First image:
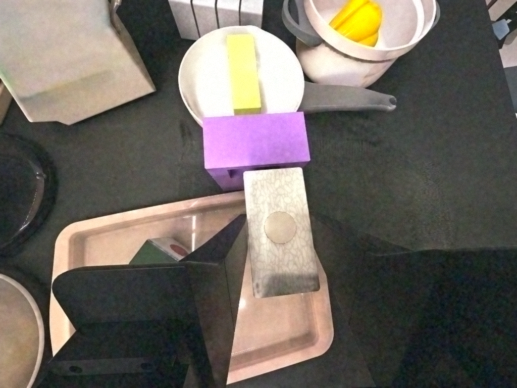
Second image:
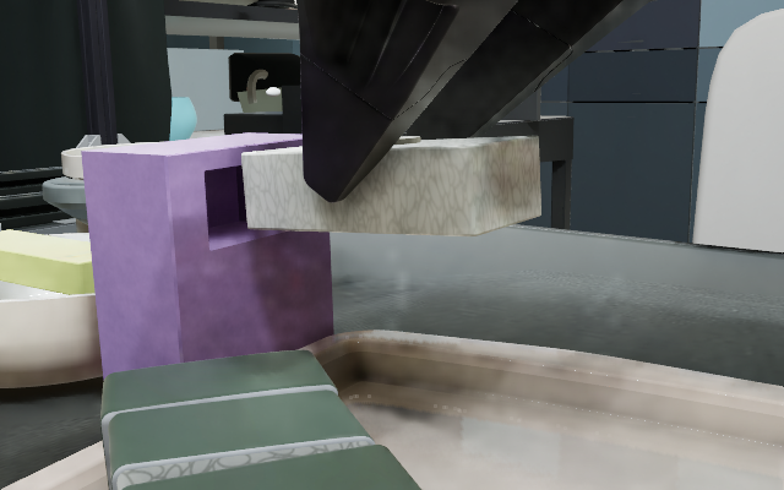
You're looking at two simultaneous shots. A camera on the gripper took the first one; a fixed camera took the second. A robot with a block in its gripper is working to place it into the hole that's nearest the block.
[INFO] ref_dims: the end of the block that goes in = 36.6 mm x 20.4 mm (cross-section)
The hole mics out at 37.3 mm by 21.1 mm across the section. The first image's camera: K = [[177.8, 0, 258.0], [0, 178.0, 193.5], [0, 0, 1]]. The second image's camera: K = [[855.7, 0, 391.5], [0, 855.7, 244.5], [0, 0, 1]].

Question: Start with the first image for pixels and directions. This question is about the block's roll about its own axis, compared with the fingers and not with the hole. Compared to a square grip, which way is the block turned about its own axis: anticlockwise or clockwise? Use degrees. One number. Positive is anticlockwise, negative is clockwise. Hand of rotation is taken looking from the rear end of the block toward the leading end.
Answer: -4
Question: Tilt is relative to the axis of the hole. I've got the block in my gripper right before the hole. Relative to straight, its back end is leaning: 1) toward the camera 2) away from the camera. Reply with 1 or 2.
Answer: 1
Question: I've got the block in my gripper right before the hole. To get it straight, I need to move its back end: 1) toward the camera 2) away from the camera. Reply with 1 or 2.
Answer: 2
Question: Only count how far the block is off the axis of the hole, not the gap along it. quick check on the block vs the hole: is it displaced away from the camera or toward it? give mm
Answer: toward the camera, 2.7 mm
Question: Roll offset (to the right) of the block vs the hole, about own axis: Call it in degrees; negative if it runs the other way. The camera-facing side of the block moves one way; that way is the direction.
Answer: +1
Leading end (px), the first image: (270, 174)
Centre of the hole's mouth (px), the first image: (256, 172)
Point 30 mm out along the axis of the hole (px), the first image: (260, 216)
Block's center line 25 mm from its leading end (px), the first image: (275, 211)
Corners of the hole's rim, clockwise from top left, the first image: (226, 169), (286, 165), (280, 174), (230, 178)
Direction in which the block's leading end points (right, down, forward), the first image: [-0.09, -0.97, 0.21]
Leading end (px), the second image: (286, 184)
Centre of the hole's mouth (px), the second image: (256, 201)
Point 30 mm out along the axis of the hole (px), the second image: (342, 208)
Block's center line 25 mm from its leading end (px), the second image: (357, 183)
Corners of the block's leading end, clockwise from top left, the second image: (237, 153), (324, 143), (329, 211), (244, 229)
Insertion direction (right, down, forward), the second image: [-0.83, -0.09, 0.55]
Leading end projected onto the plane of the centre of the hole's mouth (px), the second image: (278, 183)
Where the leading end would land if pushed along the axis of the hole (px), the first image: (270, 169)
